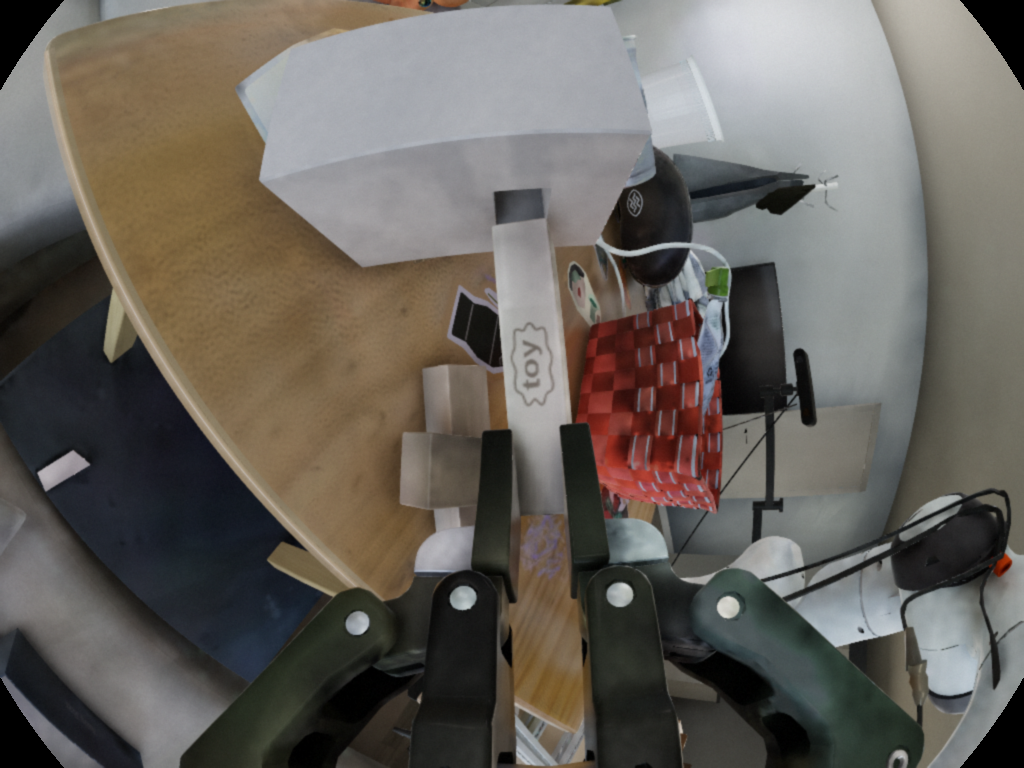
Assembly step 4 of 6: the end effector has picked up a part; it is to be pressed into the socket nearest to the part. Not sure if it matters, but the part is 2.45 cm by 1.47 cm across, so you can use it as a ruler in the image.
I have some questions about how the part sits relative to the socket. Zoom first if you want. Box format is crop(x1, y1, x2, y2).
crop(310, 130, 770, 590)
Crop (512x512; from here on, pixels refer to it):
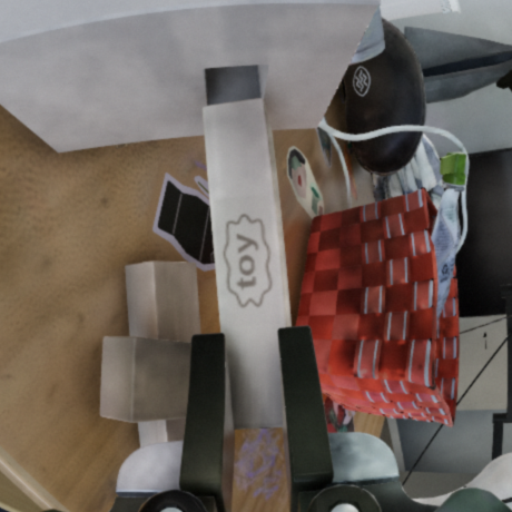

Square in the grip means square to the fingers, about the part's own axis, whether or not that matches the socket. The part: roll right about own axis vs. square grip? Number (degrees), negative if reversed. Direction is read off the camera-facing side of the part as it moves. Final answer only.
-6

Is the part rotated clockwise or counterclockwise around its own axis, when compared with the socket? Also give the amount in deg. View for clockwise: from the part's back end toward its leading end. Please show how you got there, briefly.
Across its leading end, its midline runs from [212, 123] to [268, 115]
Matched to the socket, that would run from [211, 121] to [268, 117]
So it's rolled about 10° counterclockwise
=> counterclockwise, 10°

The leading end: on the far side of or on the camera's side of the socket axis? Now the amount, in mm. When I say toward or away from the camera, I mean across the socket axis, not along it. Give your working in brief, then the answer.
Leading end at [240, 119], socket at [235, 89]
Gap along the axis ≈ 7.2 mm
Pushed straight in, it lands at [237, 94]
Its miss has a component of 5.2 px away from the camera
Scale that way ≈ 1.64 px/mm
Offset = 5.2 / 1.64 = 3.2 mm
=> far side, 3.2 mm

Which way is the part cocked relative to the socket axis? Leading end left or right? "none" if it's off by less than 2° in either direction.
none

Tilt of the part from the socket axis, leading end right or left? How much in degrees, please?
0°
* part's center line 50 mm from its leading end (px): [258, 315]
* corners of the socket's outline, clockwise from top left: [202, 68], [269, 64], [262, 107], [207, 111]
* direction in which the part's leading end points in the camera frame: [-0.09, -1.00, 0.03]
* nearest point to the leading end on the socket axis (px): [237, 114]
